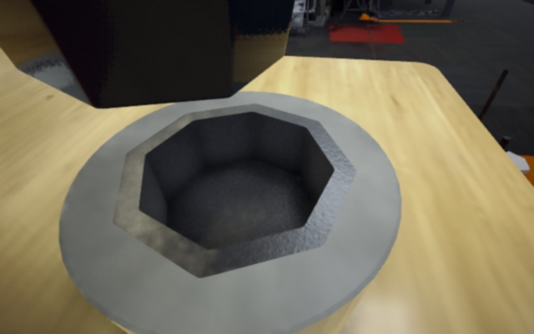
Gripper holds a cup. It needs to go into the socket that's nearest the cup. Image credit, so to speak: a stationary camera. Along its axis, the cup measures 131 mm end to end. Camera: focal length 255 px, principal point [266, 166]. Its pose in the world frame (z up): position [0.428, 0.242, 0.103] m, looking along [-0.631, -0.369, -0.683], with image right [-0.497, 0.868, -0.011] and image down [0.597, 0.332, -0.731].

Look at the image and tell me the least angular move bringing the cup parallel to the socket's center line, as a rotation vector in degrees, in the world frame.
[6, -1, 0]
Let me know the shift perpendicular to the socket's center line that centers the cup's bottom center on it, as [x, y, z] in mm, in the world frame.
[-7.8, 10.0, 0.0]
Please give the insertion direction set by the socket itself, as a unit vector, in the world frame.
[0.00, 0.00, -1.00]
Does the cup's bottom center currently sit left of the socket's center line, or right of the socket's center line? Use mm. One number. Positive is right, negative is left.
-13
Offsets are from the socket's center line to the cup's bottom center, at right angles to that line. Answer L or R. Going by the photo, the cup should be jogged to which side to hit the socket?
R
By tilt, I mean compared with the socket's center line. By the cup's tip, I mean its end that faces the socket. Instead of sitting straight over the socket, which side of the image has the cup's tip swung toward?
Left
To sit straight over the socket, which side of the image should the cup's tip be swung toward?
Right
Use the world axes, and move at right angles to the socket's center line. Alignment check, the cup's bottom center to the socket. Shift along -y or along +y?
+y
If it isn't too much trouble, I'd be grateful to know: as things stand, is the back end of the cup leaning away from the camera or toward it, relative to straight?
Toward
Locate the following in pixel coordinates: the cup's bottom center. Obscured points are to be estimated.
[166, 43]
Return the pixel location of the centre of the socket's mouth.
[236, 161]
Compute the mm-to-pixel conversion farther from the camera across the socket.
2.0
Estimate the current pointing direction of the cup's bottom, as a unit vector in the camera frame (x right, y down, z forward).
[-0.07, 0.68, 0.73]
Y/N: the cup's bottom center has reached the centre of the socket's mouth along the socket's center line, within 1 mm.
no
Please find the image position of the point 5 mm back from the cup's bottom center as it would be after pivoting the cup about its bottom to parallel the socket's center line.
[159, 19]
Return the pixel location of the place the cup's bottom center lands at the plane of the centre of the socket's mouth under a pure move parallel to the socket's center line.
[198, 165]
